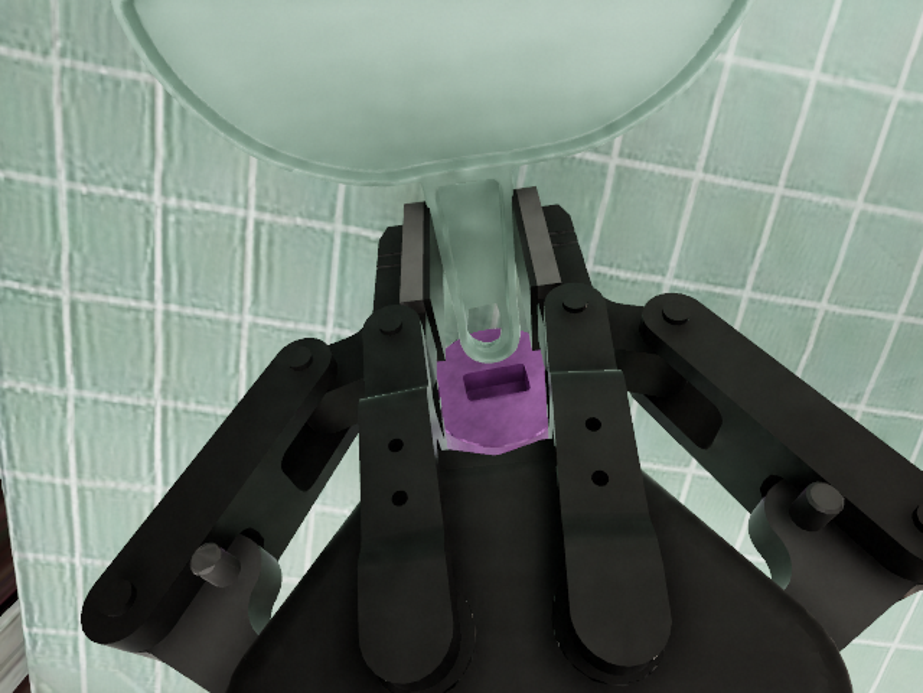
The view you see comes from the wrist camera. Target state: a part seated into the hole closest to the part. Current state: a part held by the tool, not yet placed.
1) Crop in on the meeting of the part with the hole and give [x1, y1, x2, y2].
[370, 170, 650, 450]
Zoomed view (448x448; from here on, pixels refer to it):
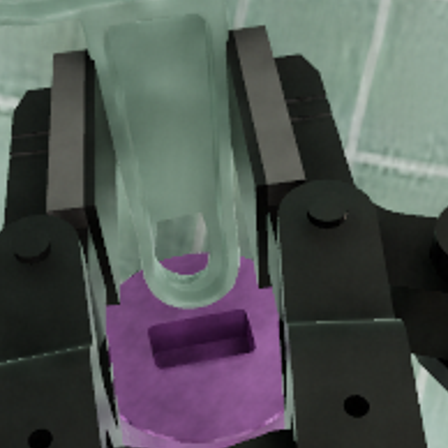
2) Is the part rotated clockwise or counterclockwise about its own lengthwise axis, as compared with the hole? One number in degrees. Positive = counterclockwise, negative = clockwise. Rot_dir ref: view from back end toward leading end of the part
-4.7
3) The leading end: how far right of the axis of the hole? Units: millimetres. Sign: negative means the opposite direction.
-0.2
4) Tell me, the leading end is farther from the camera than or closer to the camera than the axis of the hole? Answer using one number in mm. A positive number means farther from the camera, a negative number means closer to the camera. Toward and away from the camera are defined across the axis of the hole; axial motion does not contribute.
0.0
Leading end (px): [194, 295]
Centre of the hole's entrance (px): [200, 338]
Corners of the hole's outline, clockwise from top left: [146, 326], [245, 307], [257, 351], [154, 370]
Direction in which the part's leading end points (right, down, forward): [0.13, 0.59, 0.80]
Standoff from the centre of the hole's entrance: 16.7 mm
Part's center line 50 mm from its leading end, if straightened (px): [171, 124]
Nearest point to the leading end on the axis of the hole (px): [195, 295]
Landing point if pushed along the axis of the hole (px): [199, 338]
